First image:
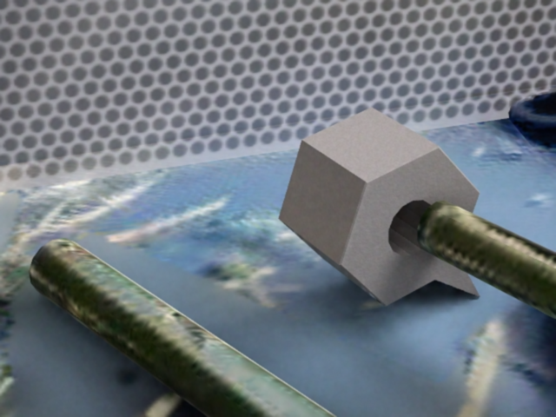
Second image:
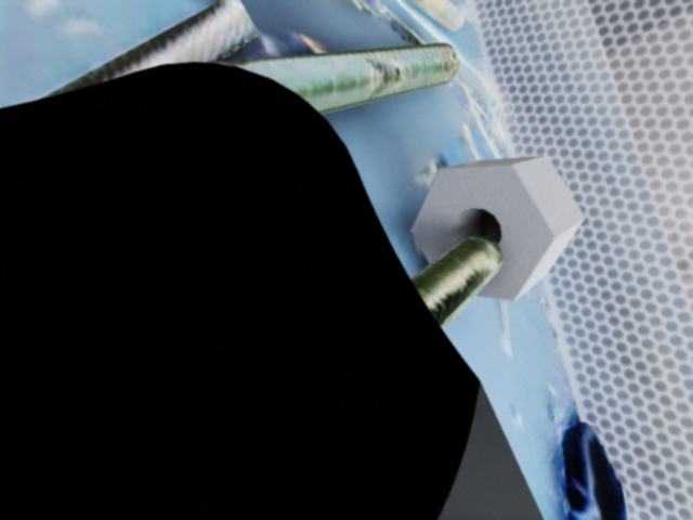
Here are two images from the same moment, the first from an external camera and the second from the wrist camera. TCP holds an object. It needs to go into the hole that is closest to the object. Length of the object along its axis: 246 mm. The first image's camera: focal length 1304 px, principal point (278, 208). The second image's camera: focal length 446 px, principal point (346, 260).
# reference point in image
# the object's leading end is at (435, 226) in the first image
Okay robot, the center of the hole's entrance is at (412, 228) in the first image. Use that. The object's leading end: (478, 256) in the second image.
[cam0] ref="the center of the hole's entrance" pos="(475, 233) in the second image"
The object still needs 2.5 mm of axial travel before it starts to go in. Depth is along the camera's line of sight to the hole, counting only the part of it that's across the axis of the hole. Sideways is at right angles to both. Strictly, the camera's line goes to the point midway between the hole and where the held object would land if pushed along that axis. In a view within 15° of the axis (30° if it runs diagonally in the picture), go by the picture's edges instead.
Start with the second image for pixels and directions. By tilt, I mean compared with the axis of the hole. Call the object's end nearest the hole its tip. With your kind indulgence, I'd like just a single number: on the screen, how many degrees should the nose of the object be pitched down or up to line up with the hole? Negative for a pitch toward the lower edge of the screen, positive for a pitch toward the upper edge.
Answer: -6°

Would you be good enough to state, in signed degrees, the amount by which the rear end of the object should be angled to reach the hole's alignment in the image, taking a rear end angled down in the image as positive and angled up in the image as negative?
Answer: -6°

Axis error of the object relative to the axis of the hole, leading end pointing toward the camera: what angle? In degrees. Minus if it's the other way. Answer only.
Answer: -1

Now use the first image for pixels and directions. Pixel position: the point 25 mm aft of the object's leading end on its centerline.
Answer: (474, 245)

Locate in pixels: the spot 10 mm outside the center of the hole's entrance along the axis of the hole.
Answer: (425, 237)

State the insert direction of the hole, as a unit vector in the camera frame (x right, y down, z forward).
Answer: [-0.52, -0.39, 0.76]

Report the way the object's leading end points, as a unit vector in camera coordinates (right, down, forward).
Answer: [-0.60, -0.33, 0.72]

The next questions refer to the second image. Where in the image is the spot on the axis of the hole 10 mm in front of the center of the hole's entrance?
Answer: (466, 237)

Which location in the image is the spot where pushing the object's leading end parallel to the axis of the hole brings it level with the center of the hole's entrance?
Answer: (480, 255)

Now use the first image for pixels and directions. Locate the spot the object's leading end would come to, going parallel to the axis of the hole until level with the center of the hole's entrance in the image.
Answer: (432, 224)

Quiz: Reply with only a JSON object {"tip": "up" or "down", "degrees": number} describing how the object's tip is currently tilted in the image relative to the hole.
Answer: {"tip": "down", "degrees": 5}

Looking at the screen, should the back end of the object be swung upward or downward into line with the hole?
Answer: downward
